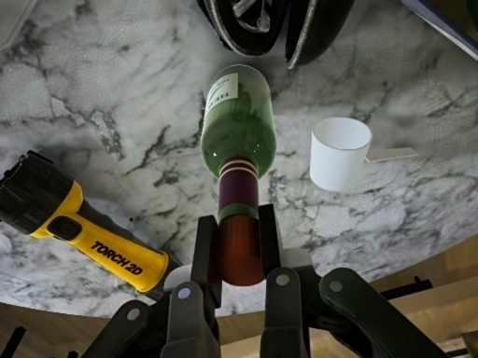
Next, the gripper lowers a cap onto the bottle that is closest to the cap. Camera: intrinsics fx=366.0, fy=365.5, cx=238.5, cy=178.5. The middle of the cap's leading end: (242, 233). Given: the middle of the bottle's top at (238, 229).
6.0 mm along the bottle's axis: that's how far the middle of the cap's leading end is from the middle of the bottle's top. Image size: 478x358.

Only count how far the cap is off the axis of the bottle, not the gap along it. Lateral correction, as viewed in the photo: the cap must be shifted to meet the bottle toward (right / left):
Left

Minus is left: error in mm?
2 mm

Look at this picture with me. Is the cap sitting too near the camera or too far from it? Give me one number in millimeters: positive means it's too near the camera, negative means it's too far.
+3 mm

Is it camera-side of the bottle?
Yes.

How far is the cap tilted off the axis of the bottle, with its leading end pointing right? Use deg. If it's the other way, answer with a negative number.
0
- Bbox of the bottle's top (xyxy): [217, 213, 259, 243]
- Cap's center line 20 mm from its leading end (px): (243, 267)
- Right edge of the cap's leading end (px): (267, 233)
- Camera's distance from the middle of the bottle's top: 18.1 cm
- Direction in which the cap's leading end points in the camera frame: [0.00, -0.61, 0.80]
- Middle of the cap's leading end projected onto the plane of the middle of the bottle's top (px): (242, 224)
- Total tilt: 1°
